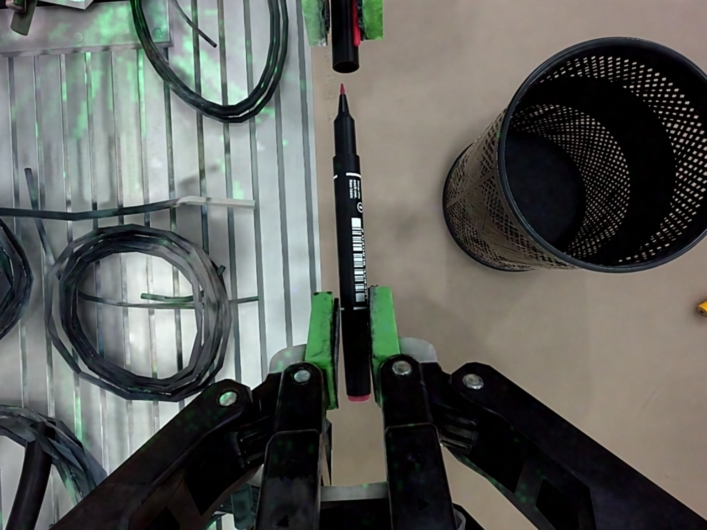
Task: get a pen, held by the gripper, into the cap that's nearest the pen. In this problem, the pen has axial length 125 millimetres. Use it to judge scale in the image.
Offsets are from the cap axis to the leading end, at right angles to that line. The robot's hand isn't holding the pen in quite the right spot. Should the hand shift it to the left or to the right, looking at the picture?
It should shift it to the right.
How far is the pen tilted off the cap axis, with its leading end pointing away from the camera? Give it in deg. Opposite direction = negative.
+5
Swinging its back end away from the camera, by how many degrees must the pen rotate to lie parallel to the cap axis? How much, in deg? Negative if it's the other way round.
+5
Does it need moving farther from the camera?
No.
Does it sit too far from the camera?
Yes.
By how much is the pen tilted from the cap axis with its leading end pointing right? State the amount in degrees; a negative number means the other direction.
-1
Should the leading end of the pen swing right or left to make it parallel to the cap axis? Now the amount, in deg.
right, 1 deg
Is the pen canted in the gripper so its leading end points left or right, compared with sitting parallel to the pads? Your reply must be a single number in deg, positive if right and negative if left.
0
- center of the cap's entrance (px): (345, 67)
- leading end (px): (342, 83)
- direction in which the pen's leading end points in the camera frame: [-0.05, -0.99, 0.09]
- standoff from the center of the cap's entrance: 5.6 mm
